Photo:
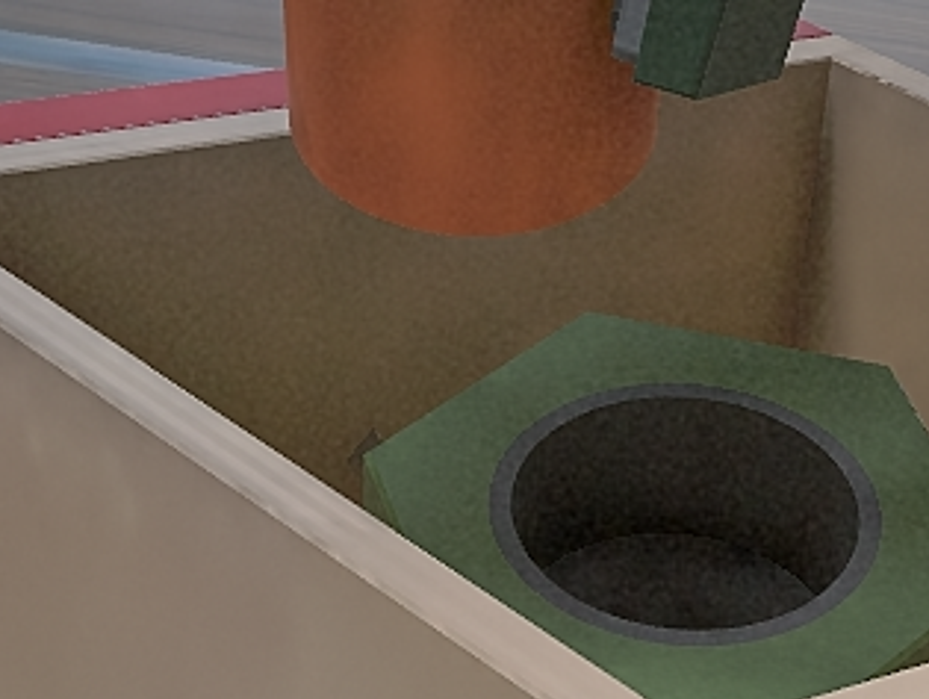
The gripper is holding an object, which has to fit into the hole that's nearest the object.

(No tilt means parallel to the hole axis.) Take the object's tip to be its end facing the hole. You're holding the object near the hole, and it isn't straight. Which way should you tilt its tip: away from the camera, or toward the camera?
toward

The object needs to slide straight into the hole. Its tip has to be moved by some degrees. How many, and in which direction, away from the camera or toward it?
4 degrees, toward the camera.

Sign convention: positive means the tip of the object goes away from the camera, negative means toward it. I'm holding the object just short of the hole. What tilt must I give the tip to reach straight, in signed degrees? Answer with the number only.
-4

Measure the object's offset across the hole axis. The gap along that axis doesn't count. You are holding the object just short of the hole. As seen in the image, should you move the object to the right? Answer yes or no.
Yes

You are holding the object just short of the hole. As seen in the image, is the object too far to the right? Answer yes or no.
No

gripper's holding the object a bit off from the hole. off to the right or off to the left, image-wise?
to the left

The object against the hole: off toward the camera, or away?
away
